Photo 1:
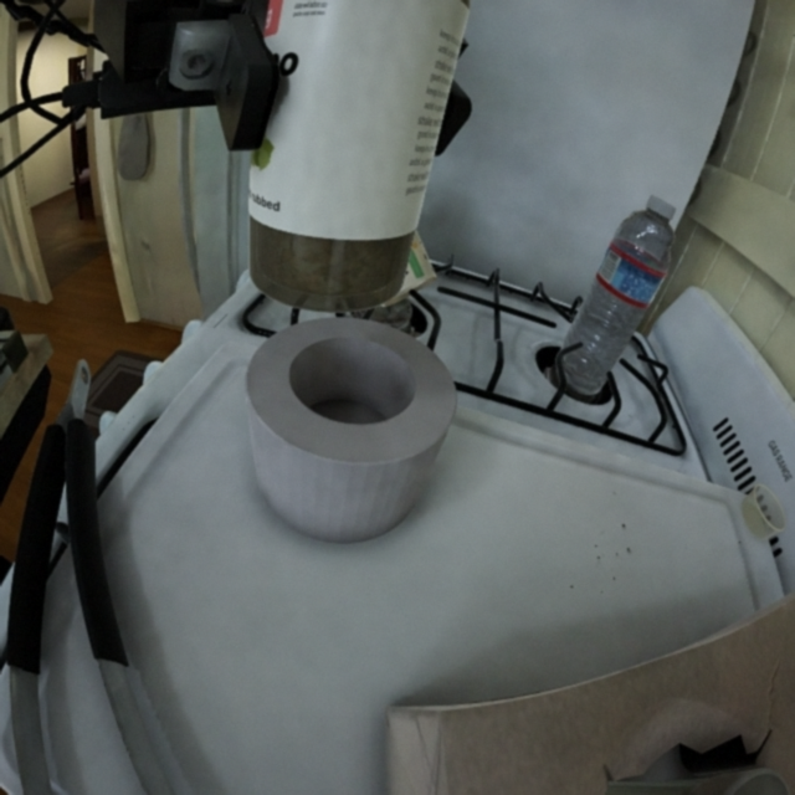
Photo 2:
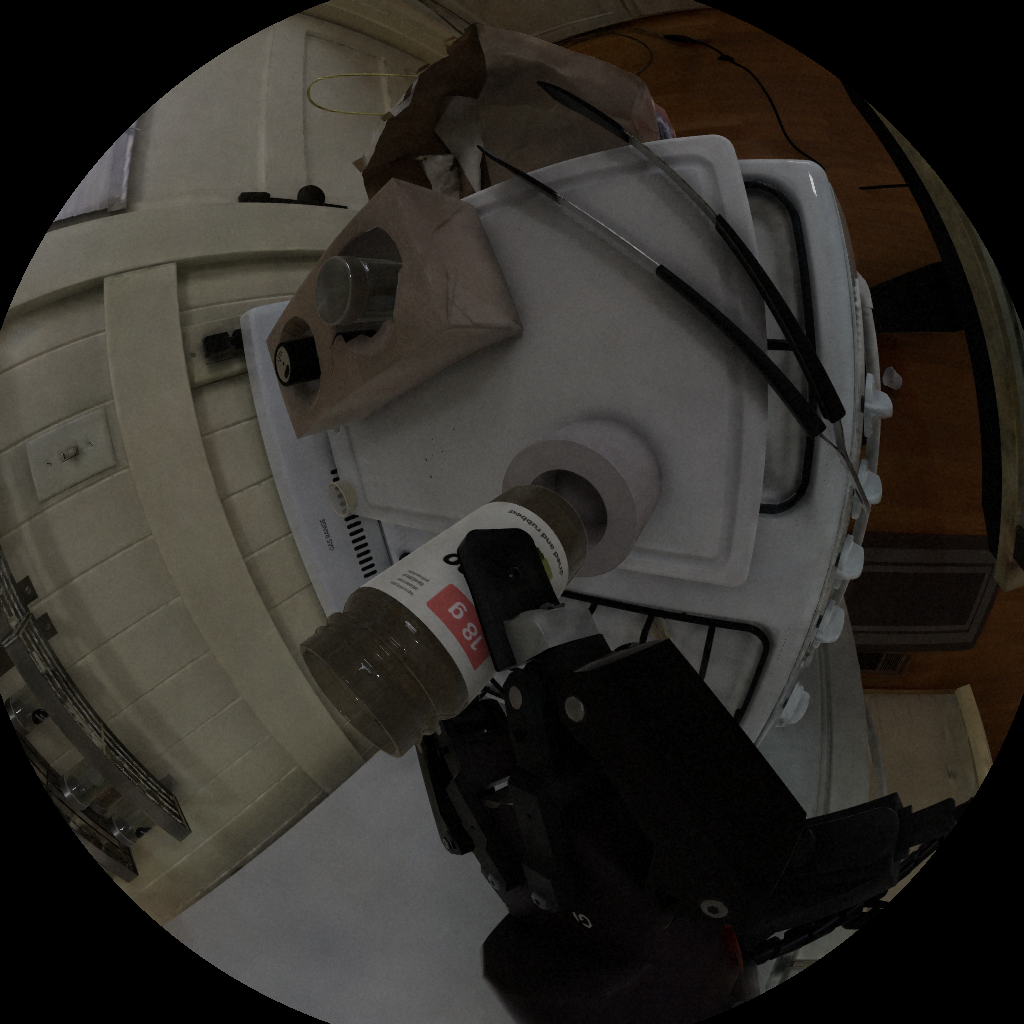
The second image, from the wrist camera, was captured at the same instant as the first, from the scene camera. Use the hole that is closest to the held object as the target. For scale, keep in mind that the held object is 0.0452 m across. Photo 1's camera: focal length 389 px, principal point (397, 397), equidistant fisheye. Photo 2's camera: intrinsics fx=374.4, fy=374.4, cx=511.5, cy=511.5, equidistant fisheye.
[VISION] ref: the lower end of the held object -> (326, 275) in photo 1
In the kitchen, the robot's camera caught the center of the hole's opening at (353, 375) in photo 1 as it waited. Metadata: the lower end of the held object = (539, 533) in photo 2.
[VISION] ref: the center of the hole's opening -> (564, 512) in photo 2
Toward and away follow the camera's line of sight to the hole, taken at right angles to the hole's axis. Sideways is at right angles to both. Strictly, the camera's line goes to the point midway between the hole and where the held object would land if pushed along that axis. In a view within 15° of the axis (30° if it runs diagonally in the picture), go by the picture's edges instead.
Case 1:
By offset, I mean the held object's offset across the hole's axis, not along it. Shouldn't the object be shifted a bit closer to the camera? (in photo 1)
No
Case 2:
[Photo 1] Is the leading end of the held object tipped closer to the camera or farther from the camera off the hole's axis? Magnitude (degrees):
0.3° closer
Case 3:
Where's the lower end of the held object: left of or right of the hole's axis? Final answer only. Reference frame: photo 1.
Left
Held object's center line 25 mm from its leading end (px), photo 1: (336, 193)
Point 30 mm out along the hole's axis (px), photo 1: (364, 308)
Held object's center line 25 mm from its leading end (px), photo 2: (507, 563)
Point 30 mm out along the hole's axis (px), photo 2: (537, 537)
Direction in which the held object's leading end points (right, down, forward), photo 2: [0.53, -0.40, 0.75]
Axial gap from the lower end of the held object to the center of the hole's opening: 44.2 mm
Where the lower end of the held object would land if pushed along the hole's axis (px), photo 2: (581, 495)
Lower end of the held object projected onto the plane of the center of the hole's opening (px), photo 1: (316, 386)
